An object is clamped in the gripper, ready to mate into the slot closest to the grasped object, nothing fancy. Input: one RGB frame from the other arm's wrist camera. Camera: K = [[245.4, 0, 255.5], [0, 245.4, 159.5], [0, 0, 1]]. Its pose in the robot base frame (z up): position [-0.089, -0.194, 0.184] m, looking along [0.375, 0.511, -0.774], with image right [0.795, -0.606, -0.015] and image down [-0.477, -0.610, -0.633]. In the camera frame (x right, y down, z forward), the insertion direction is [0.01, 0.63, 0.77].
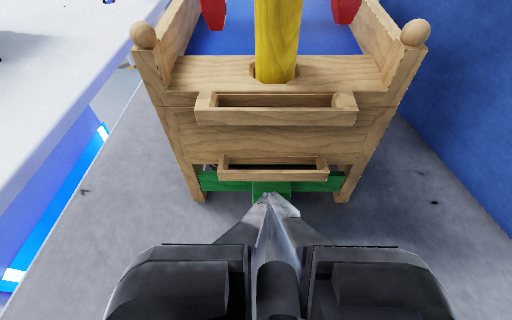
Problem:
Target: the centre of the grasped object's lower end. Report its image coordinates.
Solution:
[280, 27]

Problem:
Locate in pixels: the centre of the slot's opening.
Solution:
[275, 98]

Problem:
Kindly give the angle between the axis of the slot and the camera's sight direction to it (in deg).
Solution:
53°

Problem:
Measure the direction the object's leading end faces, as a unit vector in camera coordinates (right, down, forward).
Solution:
[0.04, 0.84, 0.55]

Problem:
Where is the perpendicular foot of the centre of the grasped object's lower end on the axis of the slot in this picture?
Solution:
[279, 27]

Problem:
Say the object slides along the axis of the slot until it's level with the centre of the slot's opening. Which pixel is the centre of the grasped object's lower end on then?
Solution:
[276, 98]

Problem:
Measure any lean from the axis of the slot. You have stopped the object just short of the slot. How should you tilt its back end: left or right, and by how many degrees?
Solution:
Right, 3°

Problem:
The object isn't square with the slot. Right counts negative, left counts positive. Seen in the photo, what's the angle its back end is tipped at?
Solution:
3°

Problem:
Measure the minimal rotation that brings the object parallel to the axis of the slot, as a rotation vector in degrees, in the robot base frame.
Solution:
[15, -9, 0]

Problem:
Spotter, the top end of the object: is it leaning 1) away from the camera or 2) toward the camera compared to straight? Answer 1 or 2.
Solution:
1

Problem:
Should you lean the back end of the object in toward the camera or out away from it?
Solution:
toward

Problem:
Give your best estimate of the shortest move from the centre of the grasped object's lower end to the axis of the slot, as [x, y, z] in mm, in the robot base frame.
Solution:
[-0.3, 0.1, 0.0]

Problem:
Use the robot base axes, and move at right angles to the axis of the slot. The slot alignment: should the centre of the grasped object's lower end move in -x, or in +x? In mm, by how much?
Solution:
-x, 0.3 mm

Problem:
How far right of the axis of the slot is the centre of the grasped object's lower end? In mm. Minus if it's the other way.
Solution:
0.3

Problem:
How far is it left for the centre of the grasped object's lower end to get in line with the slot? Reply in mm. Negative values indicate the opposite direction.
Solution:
0.3

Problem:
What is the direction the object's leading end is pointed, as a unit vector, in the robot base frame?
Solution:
[-0.16, -0.25, -0.95]

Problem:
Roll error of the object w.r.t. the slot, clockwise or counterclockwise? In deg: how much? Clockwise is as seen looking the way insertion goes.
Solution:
counterclockwise, 5°

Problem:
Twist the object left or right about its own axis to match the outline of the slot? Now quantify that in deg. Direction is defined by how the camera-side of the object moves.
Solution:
left, 5°
